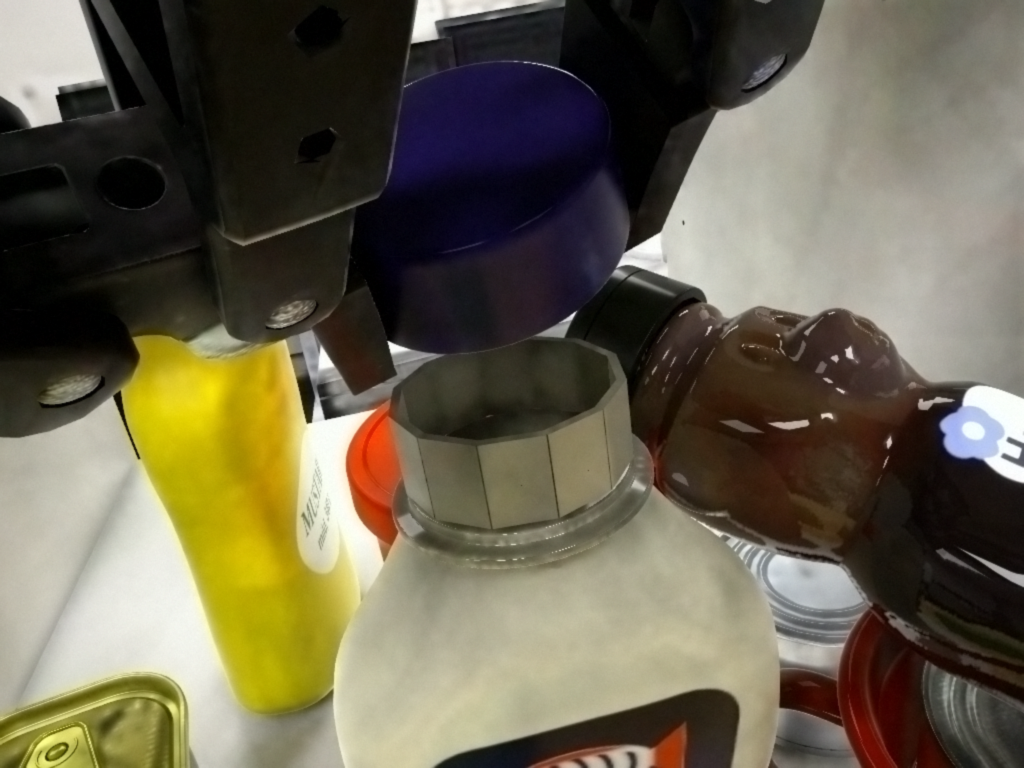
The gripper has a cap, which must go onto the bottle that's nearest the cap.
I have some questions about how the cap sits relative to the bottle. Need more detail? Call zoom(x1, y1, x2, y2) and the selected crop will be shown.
zoom(260, 20, 770, 530)
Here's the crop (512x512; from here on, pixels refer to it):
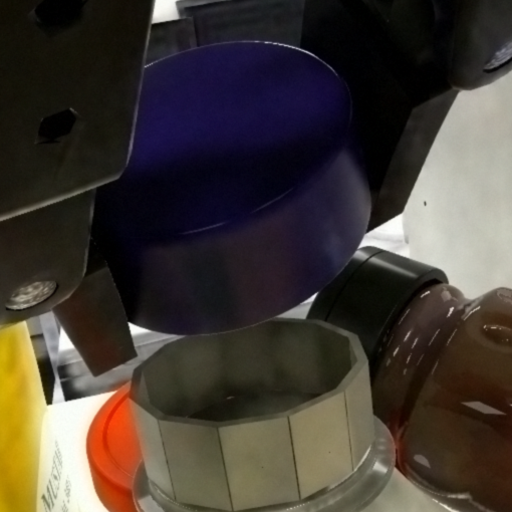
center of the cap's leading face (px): [227, 227]
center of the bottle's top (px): [246, 364]
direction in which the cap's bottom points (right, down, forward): [0.22, 0.63, 0.74]
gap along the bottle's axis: 19.7 mm
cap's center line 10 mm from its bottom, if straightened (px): [215, 155]
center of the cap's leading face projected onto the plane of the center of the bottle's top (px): [248, 354]
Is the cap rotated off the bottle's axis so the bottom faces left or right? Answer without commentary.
right
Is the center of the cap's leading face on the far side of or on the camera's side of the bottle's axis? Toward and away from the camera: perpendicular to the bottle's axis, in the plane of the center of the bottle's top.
far side
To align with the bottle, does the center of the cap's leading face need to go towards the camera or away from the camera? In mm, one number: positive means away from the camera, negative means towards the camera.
-3.5
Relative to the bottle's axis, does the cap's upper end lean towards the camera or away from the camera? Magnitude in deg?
23.4 deg towards
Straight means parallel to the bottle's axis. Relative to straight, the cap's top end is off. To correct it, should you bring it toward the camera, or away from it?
away
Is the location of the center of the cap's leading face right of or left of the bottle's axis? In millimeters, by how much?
0.5 mm right
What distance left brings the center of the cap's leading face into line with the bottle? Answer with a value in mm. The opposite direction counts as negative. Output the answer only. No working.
0.5
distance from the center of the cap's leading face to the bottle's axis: 3.5 mm
